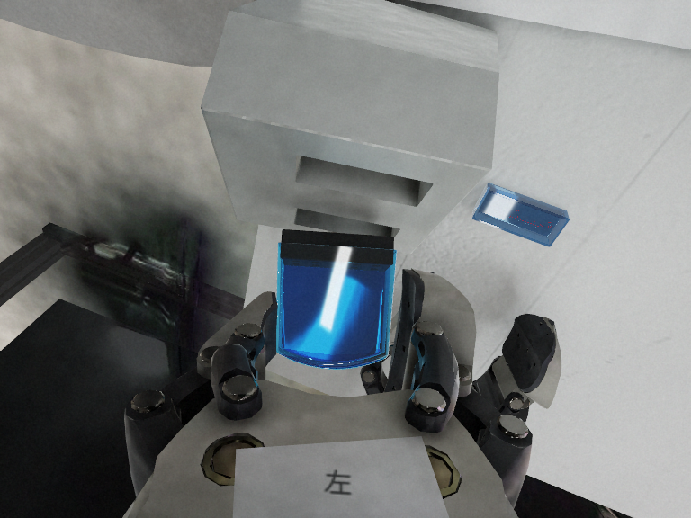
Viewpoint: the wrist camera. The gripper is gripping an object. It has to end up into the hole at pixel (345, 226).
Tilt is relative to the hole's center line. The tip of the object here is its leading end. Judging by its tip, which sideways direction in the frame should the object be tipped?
Right

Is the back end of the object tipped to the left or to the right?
right

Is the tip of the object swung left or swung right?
It's swung left.

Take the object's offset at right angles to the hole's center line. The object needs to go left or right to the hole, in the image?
Right

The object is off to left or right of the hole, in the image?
Left

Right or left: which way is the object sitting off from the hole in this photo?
left

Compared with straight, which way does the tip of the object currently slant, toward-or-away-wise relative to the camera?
Toward the camera

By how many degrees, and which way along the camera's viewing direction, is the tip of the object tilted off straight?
5° toward the camera

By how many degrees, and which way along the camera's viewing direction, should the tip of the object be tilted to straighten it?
5° away from the camera

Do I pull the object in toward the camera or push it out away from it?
Push it out away from the camera, 21.2 mm.

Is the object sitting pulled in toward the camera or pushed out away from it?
Pulled in toward the camera, 21.2 mm.
